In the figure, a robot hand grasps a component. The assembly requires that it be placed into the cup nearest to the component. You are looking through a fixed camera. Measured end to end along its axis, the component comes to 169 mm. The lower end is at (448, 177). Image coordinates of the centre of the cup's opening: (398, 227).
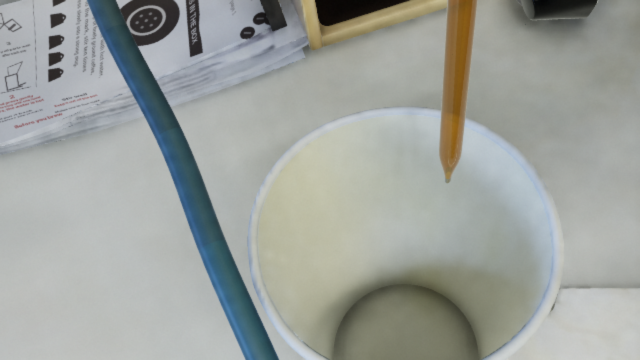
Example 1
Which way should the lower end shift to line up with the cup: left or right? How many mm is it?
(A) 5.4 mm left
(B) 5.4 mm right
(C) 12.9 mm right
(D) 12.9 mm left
D
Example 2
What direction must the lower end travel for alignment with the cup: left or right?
Left
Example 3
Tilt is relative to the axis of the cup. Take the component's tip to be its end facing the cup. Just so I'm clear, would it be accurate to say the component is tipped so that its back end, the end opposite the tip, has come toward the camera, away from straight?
No
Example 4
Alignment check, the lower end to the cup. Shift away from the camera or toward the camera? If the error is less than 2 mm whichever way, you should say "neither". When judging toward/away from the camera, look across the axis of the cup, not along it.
Toward
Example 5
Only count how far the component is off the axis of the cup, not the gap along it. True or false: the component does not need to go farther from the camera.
True
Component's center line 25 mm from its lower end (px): (453, 114)
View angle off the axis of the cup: 29°
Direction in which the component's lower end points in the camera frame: [0.12, 0.58, 0.81]
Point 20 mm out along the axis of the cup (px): (397, 189)
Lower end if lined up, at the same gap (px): (397, 196)
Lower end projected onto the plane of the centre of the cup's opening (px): (445, 209)
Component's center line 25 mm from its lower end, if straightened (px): (452, 117)
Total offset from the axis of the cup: 14.4 mm
